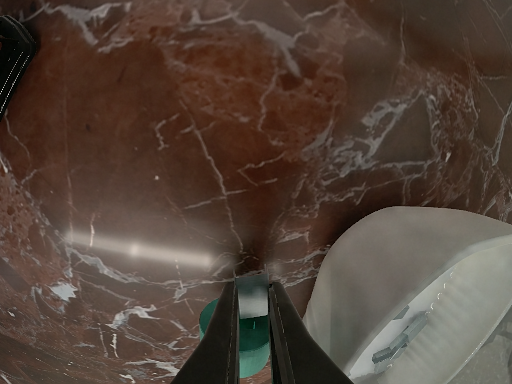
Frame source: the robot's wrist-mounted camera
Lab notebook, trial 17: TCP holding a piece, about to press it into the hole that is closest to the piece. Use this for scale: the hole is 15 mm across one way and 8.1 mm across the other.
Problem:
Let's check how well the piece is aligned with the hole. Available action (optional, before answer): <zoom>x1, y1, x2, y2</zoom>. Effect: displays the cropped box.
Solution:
<zoom>200, 230, 320, 350</zoom>
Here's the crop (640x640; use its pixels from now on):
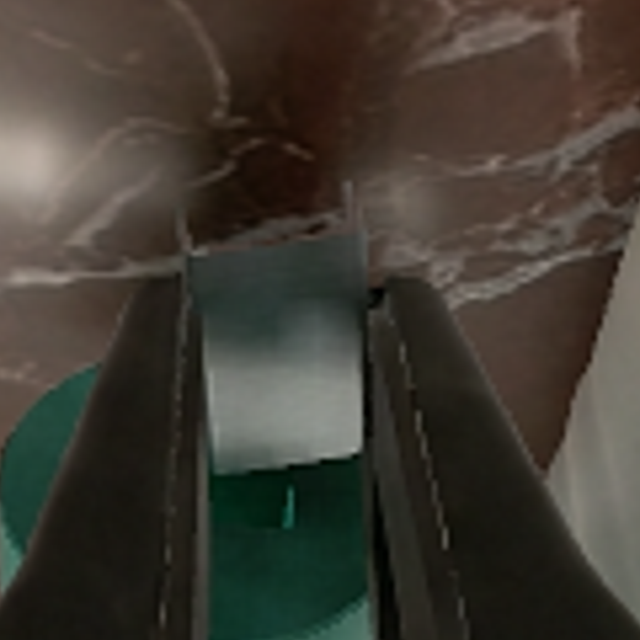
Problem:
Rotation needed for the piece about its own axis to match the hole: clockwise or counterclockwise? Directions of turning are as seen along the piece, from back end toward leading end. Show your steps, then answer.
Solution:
Across its leading end, its midline runs from (205, 448) to (363, 424)
Matched to the hole, that would run from (204, 435) to (365, 437)
So it's rolled about 13° counterclockwise
=> Clockwise
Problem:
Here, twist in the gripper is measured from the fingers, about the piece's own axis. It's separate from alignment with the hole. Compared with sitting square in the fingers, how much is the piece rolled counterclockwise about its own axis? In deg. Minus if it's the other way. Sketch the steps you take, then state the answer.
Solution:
Across its leading end, its midline runs from (205, 448) to (363, 424)
Square in the fingers, that would run from (204, 441) to (364, 432)
So it's rolled about 8° counterclockwise
=> +8
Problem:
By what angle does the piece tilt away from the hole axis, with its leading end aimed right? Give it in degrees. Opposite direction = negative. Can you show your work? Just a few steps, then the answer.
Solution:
Leading end at (284, 437)
20 mm back along its center line: (272, 251)
If it were straight, that would be at (314, 251)
The difference has a component of 41.2 px left
At about 13.83 px/mm, that's 41.2 / 13.83 = 3.0 mm
Its back end leans asin(3.0 / 20) = 9° that way, so its leading end points right
=> +9
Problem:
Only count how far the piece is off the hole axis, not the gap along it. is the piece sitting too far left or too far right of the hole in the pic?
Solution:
too far right
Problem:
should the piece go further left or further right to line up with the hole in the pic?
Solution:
further left
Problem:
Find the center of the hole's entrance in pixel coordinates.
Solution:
(204, 483)
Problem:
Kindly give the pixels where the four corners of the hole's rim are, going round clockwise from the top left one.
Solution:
(121, 437), (296, 459), (291, 530), (107, 506)
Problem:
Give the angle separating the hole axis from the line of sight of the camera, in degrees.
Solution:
41
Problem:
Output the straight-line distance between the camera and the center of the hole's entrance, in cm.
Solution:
12.0 cm
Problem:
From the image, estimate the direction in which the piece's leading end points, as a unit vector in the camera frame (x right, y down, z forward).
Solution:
[0.04, 0.94, 0.35]
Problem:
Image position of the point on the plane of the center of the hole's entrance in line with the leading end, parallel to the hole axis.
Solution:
(276, 486)
